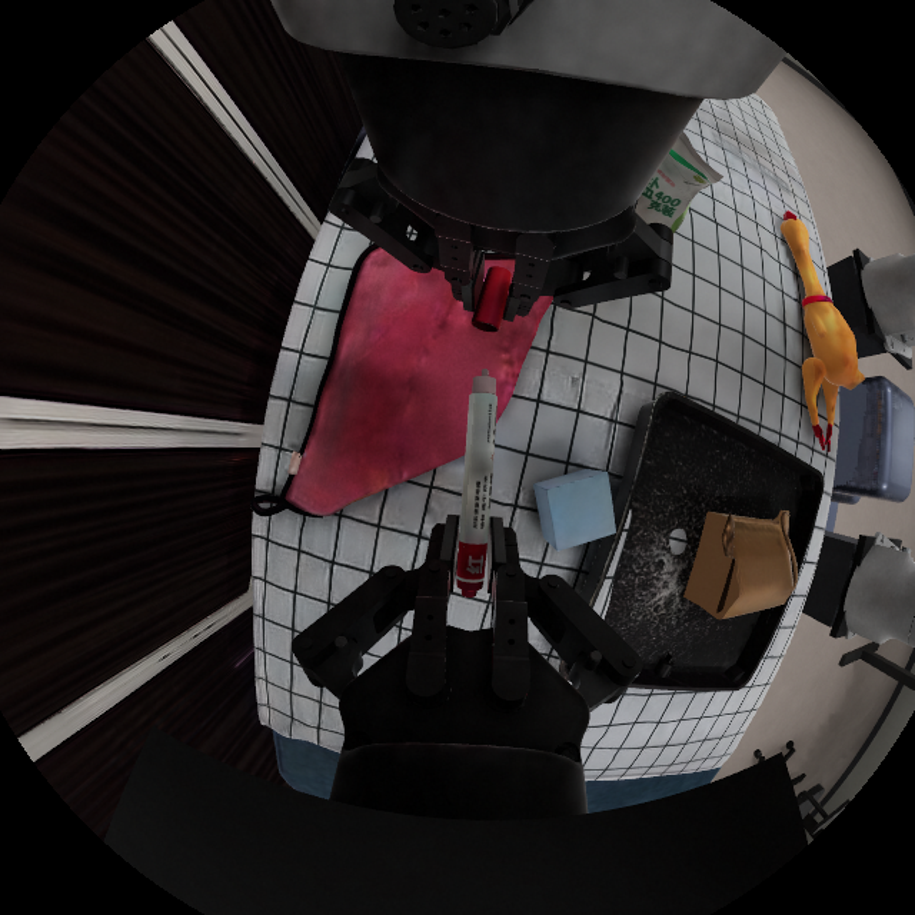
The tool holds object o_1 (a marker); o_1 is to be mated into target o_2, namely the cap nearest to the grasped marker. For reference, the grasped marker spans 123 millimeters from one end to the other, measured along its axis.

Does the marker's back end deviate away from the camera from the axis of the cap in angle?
No
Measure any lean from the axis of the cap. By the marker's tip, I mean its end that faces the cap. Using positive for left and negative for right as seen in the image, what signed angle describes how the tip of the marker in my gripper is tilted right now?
11°
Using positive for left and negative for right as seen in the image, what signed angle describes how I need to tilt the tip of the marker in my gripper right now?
-11°
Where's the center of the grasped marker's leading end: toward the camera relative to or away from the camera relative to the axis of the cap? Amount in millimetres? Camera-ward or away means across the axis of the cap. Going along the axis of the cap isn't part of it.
Unclear from this view: somewhere between 3 mm toward and 8 mm away. I'd look again from closer, or from another side.
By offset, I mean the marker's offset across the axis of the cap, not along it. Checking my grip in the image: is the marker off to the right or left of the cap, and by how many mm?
Right, 6 mm
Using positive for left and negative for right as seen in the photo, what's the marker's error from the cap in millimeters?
-6 mm
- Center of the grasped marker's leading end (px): (485, 368)
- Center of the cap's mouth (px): (485, 327)
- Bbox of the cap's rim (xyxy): [473, 322, 497, 332]
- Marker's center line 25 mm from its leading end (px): (482, 413)
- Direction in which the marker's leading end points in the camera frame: [0.07, -1.00, 0.04]
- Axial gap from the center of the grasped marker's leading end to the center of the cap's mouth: 23 mm
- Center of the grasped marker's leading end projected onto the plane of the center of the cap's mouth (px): (495, 329)
